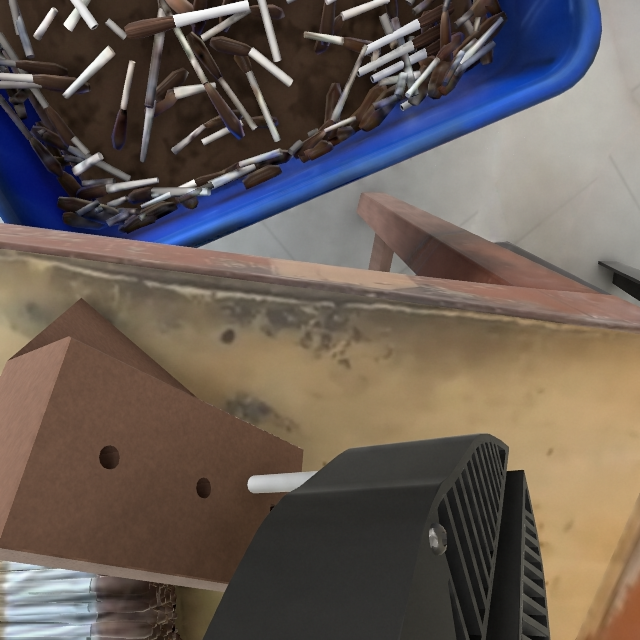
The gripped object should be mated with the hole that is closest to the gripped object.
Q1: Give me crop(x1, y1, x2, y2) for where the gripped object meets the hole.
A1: crop(140, 420, 320, 600)
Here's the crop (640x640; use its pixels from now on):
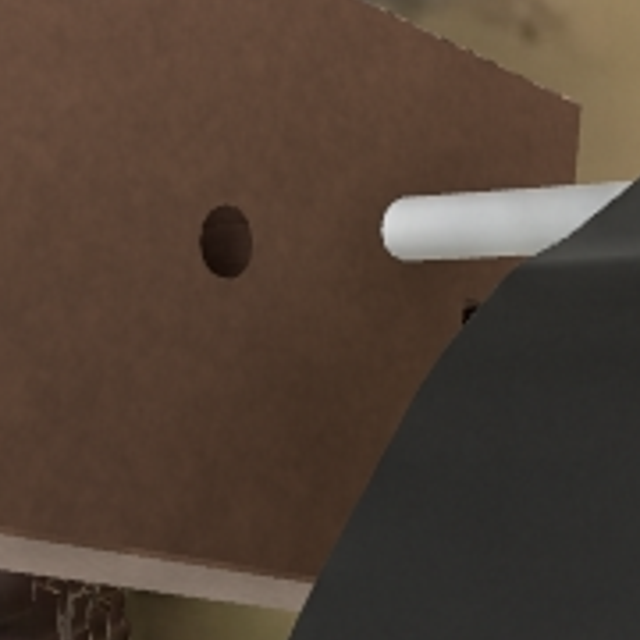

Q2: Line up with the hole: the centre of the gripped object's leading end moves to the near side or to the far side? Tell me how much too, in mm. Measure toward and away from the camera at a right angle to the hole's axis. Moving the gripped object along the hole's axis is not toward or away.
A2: Far side, 2.8 mm

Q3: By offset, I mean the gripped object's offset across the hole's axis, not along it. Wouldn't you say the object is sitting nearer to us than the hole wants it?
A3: Yes

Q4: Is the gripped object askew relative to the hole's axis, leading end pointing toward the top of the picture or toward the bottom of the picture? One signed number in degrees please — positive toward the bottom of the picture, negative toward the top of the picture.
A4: -2

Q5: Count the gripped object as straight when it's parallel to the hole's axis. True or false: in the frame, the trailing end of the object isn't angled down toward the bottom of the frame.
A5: False

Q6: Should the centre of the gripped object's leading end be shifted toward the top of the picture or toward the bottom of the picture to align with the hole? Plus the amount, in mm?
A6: Up, 0.5 mm
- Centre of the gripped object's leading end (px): (401, 229)
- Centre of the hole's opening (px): (226, 242)
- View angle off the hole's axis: 44°
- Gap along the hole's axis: 22.3 mm
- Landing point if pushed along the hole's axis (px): (201, 251)
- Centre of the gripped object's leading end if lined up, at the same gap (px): (425, 219)
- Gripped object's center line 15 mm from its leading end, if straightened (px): (555, 212)
